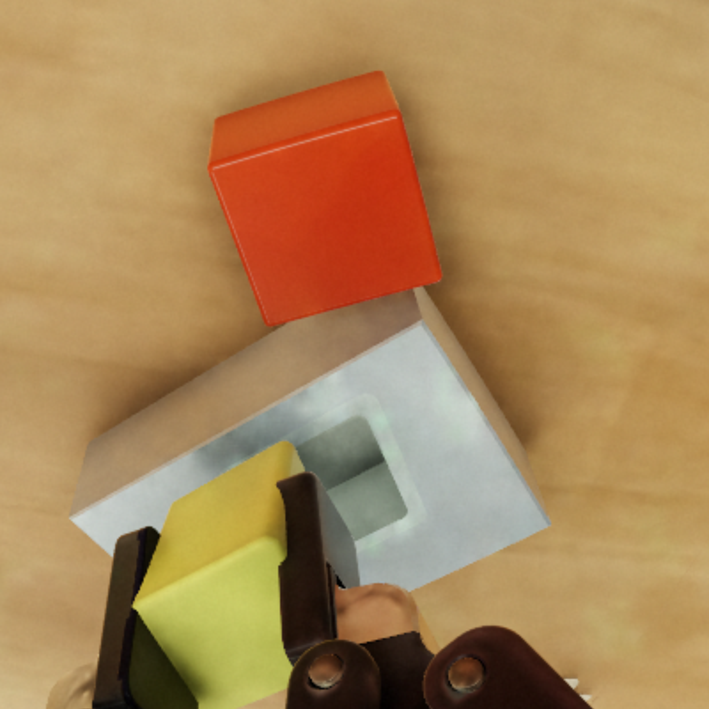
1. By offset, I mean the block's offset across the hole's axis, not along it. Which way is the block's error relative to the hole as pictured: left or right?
Left
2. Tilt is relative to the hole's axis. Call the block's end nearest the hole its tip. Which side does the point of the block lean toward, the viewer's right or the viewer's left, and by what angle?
The viewer's right, 5°
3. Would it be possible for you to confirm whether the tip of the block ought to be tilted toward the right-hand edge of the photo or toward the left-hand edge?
It ought to be tilted toward the left-hand edge.
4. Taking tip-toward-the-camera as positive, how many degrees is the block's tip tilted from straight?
-12 degrees
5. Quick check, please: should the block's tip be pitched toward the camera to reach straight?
Yes
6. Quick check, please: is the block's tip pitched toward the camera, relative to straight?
No
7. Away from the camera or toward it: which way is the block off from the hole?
toward
